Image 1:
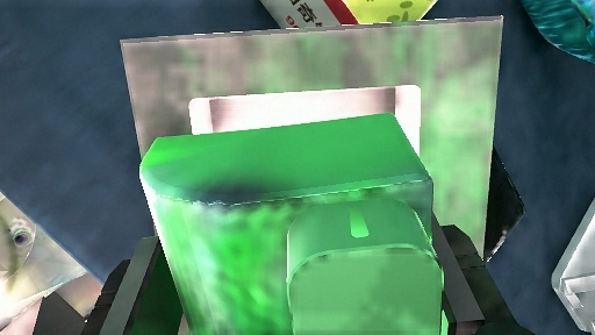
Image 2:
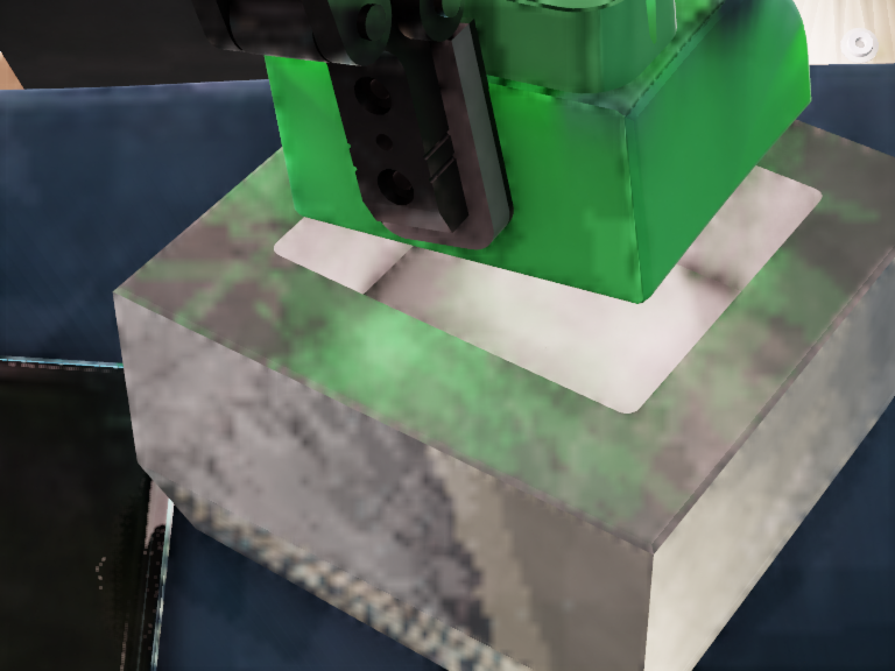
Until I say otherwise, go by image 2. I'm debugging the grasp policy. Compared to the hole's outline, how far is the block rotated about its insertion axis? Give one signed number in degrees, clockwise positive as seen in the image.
-3.1°
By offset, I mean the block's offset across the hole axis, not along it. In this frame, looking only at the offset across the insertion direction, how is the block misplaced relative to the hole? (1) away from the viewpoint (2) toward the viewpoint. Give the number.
1
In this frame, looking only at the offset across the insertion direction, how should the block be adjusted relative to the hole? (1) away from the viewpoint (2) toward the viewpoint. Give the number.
2
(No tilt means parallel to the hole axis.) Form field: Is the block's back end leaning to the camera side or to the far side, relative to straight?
The back end leans 5.0° to the far side.
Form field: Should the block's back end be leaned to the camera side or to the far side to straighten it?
The back end should be leaned 5.0° to the camera side.
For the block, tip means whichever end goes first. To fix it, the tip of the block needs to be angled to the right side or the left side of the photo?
It needs to be angled to the left side.
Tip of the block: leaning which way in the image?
Right
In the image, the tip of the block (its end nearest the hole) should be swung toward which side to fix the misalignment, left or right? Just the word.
left
